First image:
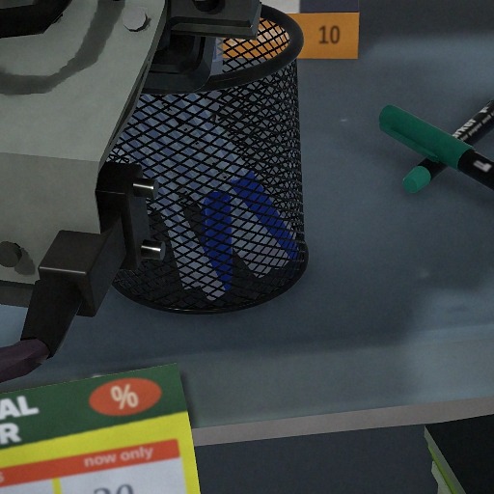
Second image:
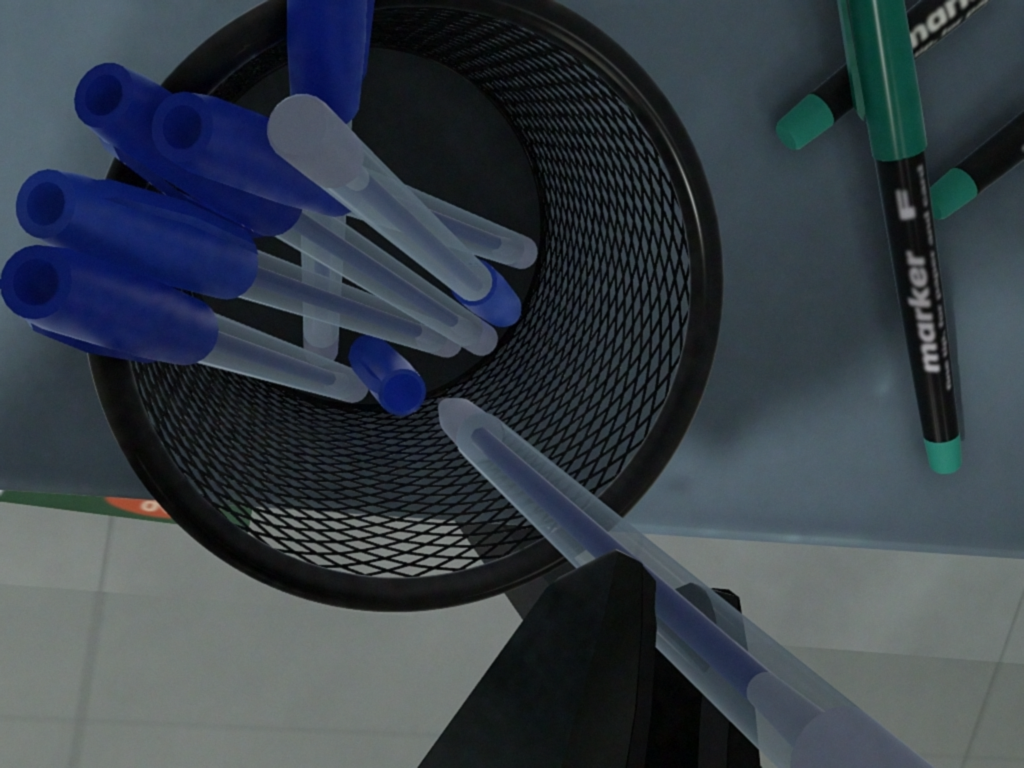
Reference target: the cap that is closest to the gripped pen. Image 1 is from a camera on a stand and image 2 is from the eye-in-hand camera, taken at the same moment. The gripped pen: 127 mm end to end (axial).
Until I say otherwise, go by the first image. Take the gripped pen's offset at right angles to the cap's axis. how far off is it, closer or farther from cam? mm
farther, 5.4 mm

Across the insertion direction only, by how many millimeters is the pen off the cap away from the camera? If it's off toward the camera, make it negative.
+5.4 mm

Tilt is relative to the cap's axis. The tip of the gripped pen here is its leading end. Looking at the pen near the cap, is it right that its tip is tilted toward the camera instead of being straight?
Yes

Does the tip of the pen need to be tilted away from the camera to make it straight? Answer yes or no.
yes

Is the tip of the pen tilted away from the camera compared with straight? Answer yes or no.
no
